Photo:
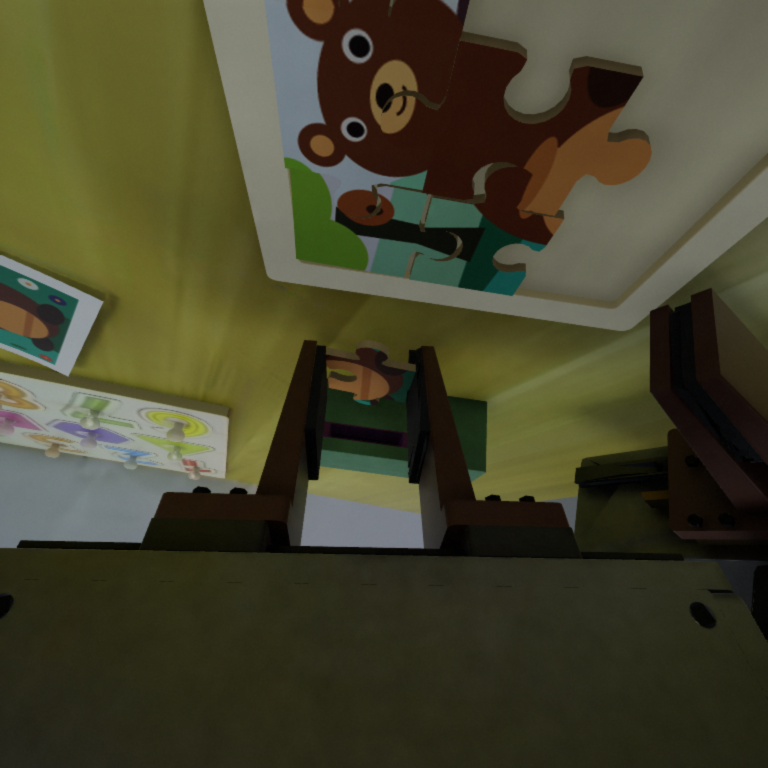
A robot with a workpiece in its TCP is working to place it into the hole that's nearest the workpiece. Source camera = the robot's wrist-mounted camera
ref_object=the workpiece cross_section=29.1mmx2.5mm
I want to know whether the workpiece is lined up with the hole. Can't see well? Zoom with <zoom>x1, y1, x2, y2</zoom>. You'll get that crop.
<zoom>270, 310, 450, 490</zoom>
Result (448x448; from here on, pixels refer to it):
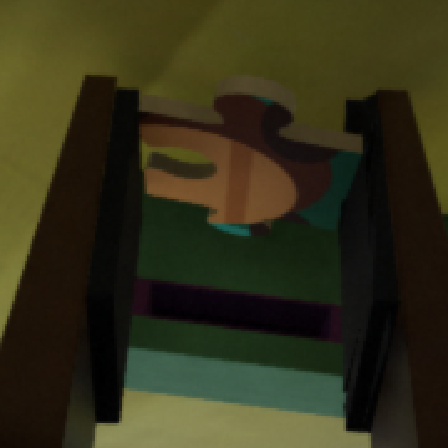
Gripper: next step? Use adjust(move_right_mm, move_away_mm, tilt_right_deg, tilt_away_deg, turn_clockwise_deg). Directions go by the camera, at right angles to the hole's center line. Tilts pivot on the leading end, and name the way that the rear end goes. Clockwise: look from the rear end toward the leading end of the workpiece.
adjust(2.8, -7.2, 1, 1, -4)
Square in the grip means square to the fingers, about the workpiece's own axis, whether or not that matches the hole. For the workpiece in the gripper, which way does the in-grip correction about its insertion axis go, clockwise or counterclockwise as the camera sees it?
counterclockwise
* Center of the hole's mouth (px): [239, 310]
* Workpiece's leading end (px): [239, 227]
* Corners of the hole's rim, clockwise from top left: [150, 281], [331, 307], [328, 338], [145, 313]
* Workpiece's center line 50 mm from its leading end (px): [256, 85]
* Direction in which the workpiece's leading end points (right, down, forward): [-0.08, 0.38, 0.92]
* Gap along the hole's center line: 20.7 mm
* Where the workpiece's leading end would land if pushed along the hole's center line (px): [231, 269]
